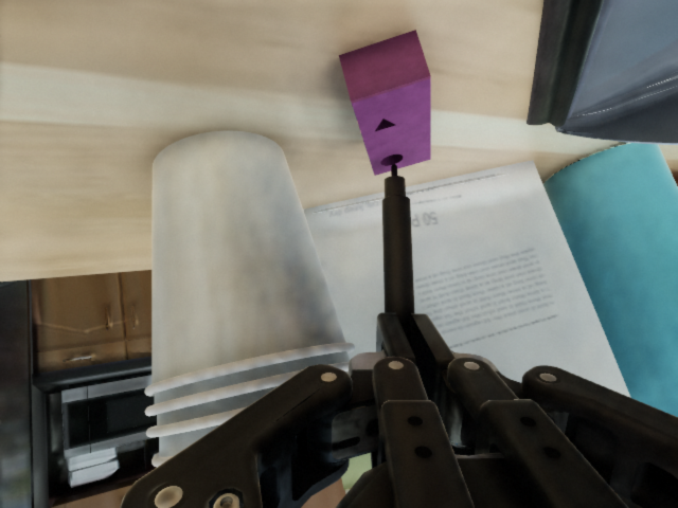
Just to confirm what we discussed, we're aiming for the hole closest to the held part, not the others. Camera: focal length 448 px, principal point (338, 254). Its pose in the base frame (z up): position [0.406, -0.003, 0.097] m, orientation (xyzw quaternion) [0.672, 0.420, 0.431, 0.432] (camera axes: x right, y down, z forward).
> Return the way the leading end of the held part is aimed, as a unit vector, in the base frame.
[0.05, 0.21, -0.98]
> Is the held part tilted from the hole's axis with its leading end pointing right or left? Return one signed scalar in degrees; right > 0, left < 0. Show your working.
Leading end at (394, 164)
50 mm back along its center line: (398, 285)
If it were straight, that would be at (426, 281)
The difference has a component of 28.2 px left
At about 2.66 px/mm, that's 28.2 / 2.66 = 10.6 mm
Its back end leans asin(10.6 / 50) = 12° that way, so its leading end points right
=> +12
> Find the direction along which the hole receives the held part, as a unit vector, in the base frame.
[0.00, 0.00, -1.00]
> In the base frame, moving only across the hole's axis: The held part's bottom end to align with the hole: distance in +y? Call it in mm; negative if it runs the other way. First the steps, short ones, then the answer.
Move right ≈ -0.4 mm, along [0.05, 1.00, 0.00]
Move away from the camera ≈ 2.0 mm, along [1.00, -0.05, 0.00]
y: -0.4 × 1.0 + 2.0 × -0.05 = -0.5 mm
=> -0.5
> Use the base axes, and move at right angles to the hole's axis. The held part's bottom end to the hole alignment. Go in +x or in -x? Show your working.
Move right ≈ -0.4 mm, along [0.05, 1.00, 0.00]
Move away from the camera ≈ 2.0 mm, along [1.00, -0.05, 0.00]
x: -0.4 × 0.05 + 2.0 × 1.0 = 2.0 mm
=> +x
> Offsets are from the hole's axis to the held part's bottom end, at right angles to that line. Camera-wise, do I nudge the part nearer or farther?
farther
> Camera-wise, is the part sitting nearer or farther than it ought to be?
nearer
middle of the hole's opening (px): (391, 160)
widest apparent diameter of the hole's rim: 23 px
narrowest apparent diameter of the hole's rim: 10 px
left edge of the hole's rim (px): (380, 163)
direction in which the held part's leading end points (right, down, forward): [0.00, -0.97, 0.25]
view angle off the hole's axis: 65°
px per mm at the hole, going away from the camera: 1.0
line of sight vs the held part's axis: 64°
